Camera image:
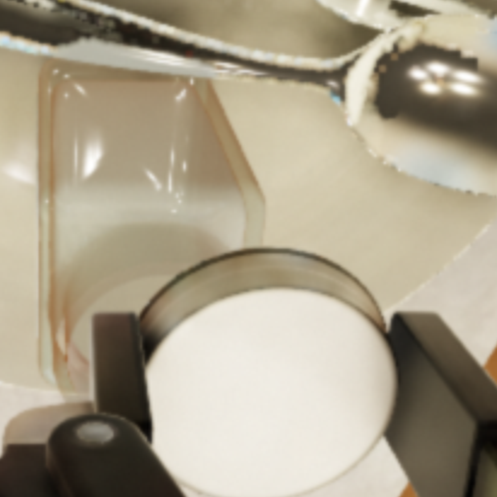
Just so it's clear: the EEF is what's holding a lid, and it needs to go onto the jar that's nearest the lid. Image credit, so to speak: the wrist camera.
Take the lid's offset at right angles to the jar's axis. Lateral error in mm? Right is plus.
15 mm
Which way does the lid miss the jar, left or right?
right
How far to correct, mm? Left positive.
15 mm
